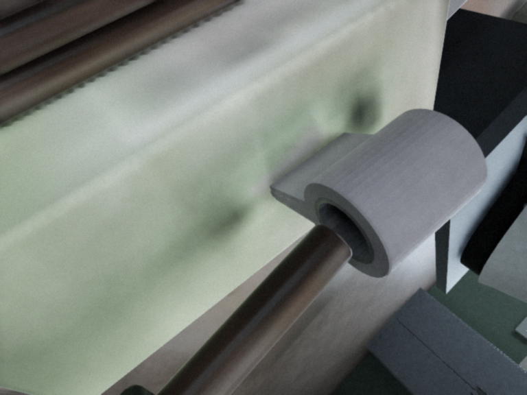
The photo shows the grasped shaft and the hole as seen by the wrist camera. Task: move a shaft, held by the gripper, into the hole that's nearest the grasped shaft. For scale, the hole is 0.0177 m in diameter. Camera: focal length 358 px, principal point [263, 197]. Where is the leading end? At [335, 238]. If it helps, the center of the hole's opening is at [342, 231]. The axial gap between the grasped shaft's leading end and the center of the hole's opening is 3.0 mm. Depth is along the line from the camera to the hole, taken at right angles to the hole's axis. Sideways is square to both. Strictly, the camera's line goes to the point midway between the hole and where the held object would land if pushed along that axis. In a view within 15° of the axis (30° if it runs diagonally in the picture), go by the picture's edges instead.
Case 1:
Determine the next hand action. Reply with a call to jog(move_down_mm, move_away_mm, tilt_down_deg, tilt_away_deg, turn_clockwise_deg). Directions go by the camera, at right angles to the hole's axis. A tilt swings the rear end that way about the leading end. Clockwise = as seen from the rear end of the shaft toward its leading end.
jog(-0.3, 0.2, -8, -5, 0)
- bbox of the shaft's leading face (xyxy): [317, 221, 354, 255]
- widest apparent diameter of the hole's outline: 70 px
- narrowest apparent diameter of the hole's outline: 26 px
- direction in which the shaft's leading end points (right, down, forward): [0.69, -0.69, 0.22]
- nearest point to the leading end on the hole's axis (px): [334, 237]
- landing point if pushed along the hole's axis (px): [343, 231]
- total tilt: 9°
